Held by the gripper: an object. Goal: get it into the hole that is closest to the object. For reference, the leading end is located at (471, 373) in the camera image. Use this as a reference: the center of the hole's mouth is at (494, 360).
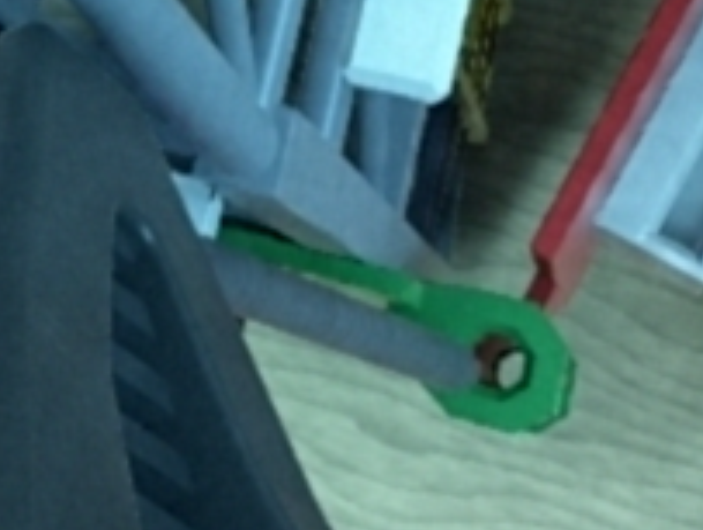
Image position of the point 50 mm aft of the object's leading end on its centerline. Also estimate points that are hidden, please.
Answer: (284, 300)
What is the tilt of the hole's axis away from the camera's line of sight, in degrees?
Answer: 3.6°
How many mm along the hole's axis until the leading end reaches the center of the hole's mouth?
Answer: Hard to tell when looking along the axis: roughly 0 to 17 mm. A look from the side would help.
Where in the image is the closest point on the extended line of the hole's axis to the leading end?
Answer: (492, 359)
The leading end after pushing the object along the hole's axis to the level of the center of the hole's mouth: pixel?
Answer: (473, 374)
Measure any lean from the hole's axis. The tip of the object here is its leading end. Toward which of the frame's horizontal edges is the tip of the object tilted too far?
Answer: Toward the bottom edge
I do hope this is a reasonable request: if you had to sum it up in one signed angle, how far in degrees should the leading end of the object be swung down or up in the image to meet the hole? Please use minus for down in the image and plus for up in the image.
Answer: +6.8°
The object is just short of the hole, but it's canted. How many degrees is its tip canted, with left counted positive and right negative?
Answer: -17.1°
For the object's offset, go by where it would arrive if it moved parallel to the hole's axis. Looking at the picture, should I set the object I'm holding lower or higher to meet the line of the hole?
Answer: higher
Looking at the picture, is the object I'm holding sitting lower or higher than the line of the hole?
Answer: lower
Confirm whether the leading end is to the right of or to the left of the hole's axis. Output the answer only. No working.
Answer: Left
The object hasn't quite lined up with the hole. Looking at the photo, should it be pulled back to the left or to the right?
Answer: It should be pulled back to the right.
